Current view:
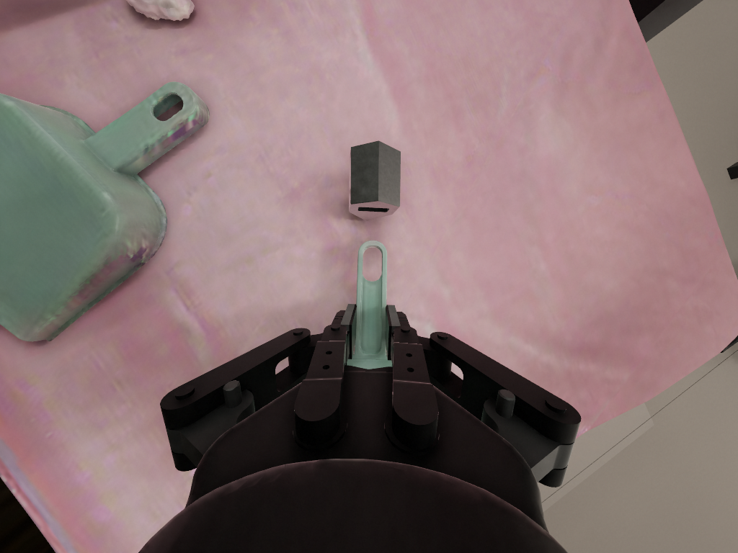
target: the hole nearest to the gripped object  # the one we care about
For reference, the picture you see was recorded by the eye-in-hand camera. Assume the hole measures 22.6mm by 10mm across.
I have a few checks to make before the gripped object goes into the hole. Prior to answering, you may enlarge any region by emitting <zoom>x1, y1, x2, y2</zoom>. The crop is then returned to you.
<zoom>260, 180, 460, 380</zoom>
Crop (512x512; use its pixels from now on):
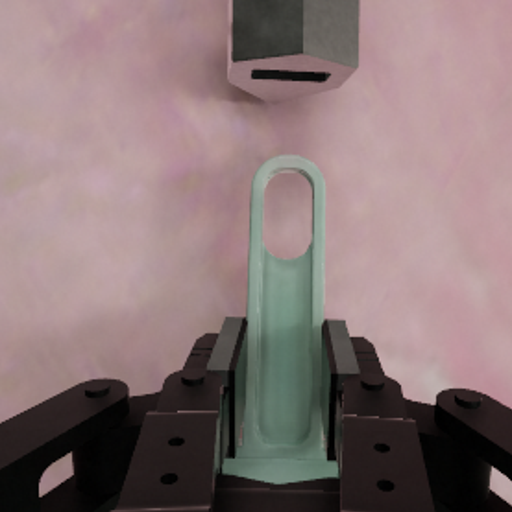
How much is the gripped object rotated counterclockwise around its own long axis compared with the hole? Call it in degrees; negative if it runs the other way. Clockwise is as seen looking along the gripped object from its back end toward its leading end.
9.3
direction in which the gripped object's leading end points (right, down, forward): [0.02, -1.00, 0.02]
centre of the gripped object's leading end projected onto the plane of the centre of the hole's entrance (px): (289, 72)
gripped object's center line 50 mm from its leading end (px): (285, 332)
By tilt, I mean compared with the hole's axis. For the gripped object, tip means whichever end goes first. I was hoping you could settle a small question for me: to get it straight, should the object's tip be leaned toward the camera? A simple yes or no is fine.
Yes
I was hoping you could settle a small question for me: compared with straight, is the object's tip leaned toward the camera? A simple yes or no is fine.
No
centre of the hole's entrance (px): (290, 75)
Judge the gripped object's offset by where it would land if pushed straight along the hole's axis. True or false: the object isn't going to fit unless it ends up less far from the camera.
False
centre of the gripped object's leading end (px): (288, 156)
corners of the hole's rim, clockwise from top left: (252, 68), (332, 72), (324, 82), (249, 78)
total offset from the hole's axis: 3.4 mm
